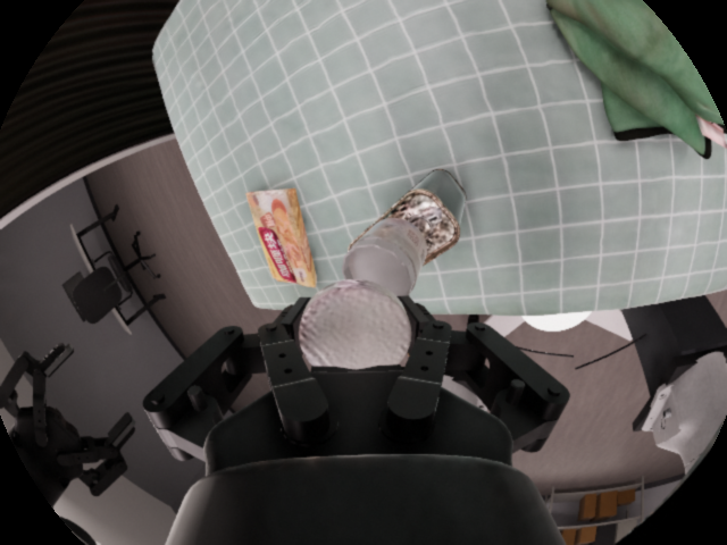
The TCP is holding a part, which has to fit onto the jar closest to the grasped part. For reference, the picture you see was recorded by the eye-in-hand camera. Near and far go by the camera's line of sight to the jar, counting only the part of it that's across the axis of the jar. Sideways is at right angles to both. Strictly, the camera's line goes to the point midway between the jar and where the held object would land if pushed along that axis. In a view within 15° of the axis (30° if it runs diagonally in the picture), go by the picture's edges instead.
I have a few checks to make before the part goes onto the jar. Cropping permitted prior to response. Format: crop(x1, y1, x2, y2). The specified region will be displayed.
crop(260, 220, 510, 470)
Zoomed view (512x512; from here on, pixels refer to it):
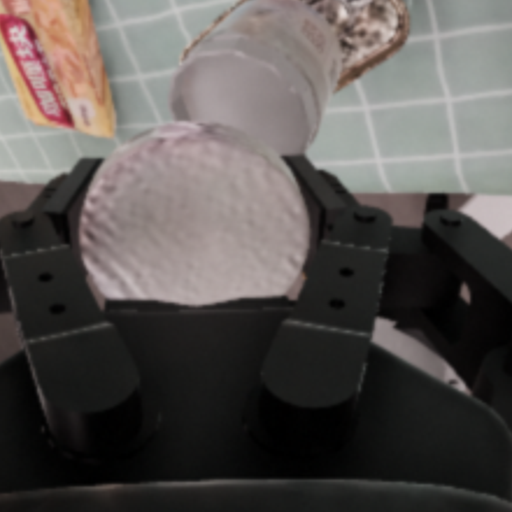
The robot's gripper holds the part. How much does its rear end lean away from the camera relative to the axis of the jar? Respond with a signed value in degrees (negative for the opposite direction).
-27
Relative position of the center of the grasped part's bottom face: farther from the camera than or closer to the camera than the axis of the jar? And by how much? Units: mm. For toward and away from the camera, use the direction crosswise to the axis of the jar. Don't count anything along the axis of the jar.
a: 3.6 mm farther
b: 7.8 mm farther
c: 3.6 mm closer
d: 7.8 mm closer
c
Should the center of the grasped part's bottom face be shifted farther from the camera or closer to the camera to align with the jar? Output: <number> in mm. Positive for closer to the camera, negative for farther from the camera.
-3.6
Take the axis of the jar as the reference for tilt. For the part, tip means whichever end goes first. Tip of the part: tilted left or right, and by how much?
Left by 16°
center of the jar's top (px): (235, 118)
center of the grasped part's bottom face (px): (194, 222)
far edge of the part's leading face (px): (155, 300)
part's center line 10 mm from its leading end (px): (194, 244)
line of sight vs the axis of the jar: 41 degrees
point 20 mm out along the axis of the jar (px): (209, 156)
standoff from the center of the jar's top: 45.4 mm
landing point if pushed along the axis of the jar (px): (257, 122)
